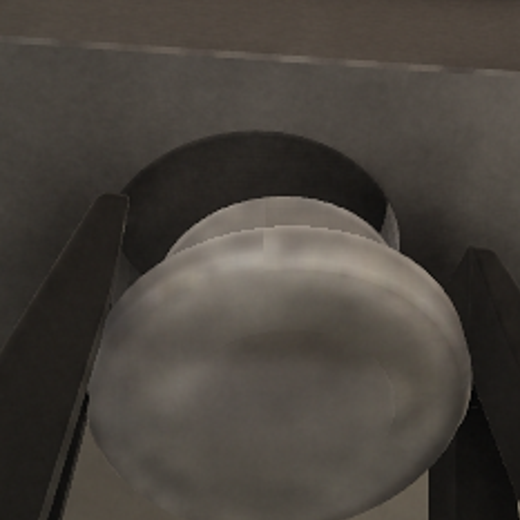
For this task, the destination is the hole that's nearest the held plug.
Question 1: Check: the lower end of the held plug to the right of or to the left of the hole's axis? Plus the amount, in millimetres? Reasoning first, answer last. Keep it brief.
Leading end at [279, 296], hole at [251, 258]
Gap along the axis ≈ 4.1 mm
Pushed straight in, it lands at [278, 274]
Its miss has a component of 25.7 px to the right
Scale that way ≈ 7.98 px/mm
Offset = 25.7 / 7.98 = 3.2 mm
Answer: Right, 3.2 mm

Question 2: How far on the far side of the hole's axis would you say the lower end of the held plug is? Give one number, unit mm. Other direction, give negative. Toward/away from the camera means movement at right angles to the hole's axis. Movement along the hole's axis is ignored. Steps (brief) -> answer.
Leading end at [279, 296], hole at [251, 258]
Gap along the axis ≈ 4.1 mm
Pushed straight in, it lands at [278, 274]
Its miss has a component of 17.4 px further from the camera
Scale that way ≈ 6.32 px/mm
Offset = 17.4 / 6.32 = 2.8 mm
Answer: +2.8
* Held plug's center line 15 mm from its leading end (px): [282, 389]
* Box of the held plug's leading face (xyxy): [152, 194, 401, 386]
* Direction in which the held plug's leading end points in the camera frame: [-0.11, -0.45, 0.88]
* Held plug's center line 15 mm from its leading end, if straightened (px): [283, 387]
